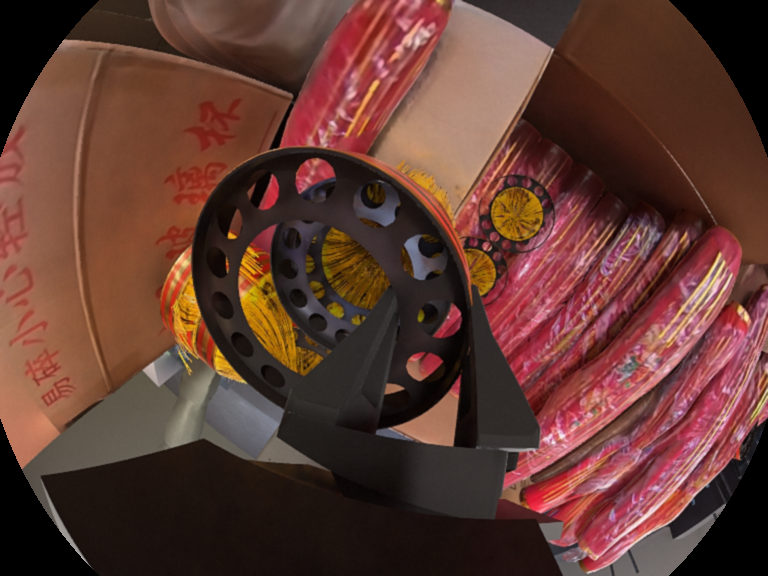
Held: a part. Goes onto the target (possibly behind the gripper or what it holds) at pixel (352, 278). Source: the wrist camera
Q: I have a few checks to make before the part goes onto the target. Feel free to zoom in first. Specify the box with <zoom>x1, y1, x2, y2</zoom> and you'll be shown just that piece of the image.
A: <zoom>160, 0, 600, 440</zoom>
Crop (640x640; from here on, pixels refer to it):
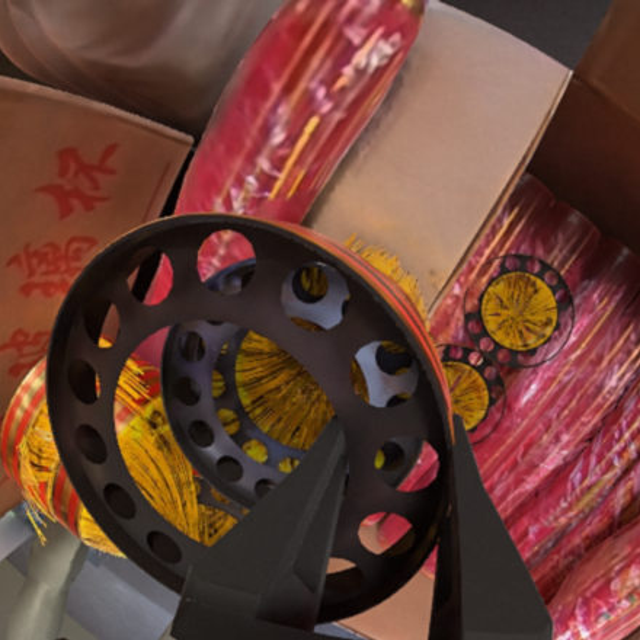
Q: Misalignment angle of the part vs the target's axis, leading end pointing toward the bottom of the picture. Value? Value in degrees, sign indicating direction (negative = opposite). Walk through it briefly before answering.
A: Leading end at [241, 429]
30 mm back along its center line: [206, 464]
If it were straight, that would be at [206, 463]
The difference has a component of 1.3 px toward the bottom of the picture
At about 2.53 px/mm, that's 1.3 / 2.53 = 0.5 mm
Its back end leans asin(0.5 / 30) = 1° that way, so its leading end points toward the top of the picture
Answer: -1
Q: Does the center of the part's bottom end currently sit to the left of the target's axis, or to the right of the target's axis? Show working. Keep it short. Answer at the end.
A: Leading end at [241, 429], target at [280, 405]
Gap along the axis ≈ 63.2 mm
Pushed straight on, it lands at [290, 383]
Its miss has a component of 11.6 px to the right
Scale that way ≈ 1.71 px/mm
Offset = 11.6 / 1.71 = 6.8 mm
Answer: Right
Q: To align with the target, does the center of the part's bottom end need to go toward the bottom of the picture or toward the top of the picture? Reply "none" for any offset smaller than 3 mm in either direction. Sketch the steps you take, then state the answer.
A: Leading end at [241, 429], target at [280, 405]
Gap along the axis ≈ 63.2 mm
Pushed straight on, it lands at [290, 383]
Its miss has a component of 23.2 px toward the top of the picture
Scale that way ≈ 1.71 px/mm
Offset = 23.2 / 1.71 = 13.6 mm
Answer: Down
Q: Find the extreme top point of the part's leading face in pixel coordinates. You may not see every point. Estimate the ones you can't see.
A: [228, 218]
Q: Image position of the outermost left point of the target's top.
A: [160, 394]
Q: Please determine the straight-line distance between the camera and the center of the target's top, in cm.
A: 22.9 cm
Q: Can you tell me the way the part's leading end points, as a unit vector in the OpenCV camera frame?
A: [0.24, -0.39, 0.89]
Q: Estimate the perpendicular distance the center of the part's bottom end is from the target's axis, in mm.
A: 15.2 mm
